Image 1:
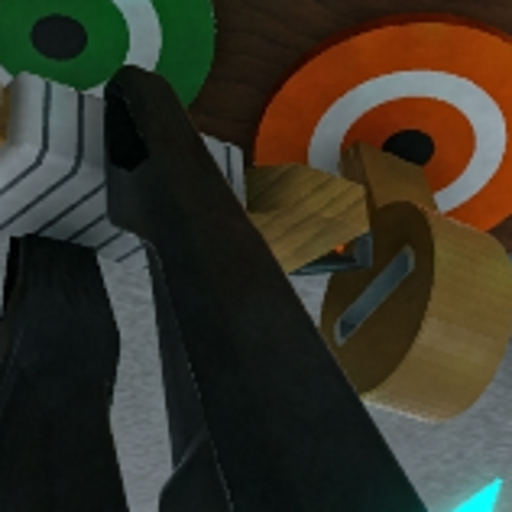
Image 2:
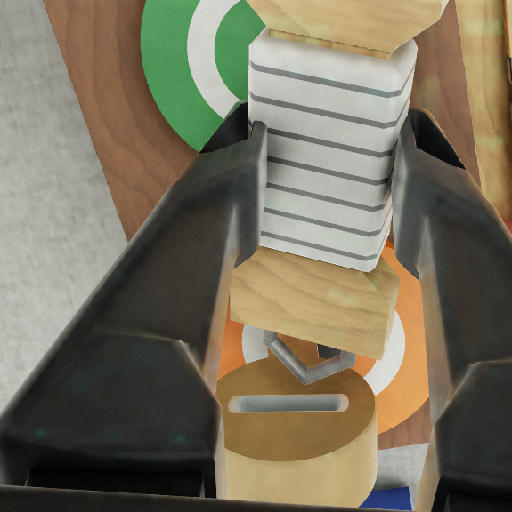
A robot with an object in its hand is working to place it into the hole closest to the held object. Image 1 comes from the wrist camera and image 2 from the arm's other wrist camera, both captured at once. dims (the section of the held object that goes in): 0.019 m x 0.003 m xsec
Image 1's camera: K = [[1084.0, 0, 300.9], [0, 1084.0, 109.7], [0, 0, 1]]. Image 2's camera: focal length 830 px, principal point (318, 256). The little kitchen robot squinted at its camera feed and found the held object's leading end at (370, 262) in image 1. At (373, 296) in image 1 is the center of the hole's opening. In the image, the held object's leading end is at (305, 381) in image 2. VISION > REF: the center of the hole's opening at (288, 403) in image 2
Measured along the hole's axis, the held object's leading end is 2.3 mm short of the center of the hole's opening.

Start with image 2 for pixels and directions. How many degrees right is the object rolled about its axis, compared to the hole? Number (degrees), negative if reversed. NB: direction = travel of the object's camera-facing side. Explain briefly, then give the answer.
Across its leading end, its midline runs from (295, 379) to (315, 384)
Matched to the hole, that would run from (295, 381) to (316, 382)
So it's rolled about 16° left
Answer: -16
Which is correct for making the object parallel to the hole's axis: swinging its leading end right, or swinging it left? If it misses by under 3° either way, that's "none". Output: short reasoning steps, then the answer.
Leading end at (305, 381)
50 mm back along its center line: (323, 176)
If it were straight, that would be at (293, 148)
The difference has a component of 26.6 px right
At about 5.88 px/mm, that's 26.6 / 5.88 = 4.5 mm
Its rear end leans asin(4.5 / 50) = 5° that way, so its leading end points left
Answer: Right
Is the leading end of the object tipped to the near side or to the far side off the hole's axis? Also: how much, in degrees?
Far side, 13°
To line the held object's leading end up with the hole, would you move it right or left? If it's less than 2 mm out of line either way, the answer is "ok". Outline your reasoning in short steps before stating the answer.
Leading end at (305, 381), hole at (288, 403)
Gap along the axis ≈ 2.3 mm
Pushed straight in, it lands at (306, 390)
Its miss has a component of 18.5 px right
Scale that way ≈ 4.96 px/mm
Offset = 18.5 / 4.96 = 3.7 mm
Answer: Left
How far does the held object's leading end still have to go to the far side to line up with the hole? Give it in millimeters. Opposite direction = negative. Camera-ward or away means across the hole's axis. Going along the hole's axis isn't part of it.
-3.8
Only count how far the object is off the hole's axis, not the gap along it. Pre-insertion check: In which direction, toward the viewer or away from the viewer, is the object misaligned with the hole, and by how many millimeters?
Away from the viewer, 3.8 mm
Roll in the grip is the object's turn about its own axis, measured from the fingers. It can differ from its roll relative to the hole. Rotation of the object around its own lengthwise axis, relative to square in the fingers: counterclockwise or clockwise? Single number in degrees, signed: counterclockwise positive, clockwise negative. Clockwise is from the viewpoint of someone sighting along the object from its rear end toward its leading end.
-16
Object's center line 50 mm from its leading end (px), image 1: (129, 190)
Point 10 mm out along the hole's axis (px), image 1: (324, 278)
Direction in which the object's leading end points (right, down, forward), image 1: [0.74, 0.30, 0.60]
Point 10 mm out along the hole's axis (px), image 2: (285, 361)
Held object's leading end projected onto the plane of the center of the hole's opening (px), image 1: (380, 266)
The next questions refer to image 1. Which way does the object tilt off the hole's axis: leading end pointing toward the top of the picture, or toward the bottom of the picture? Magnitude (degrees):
Up, 3°
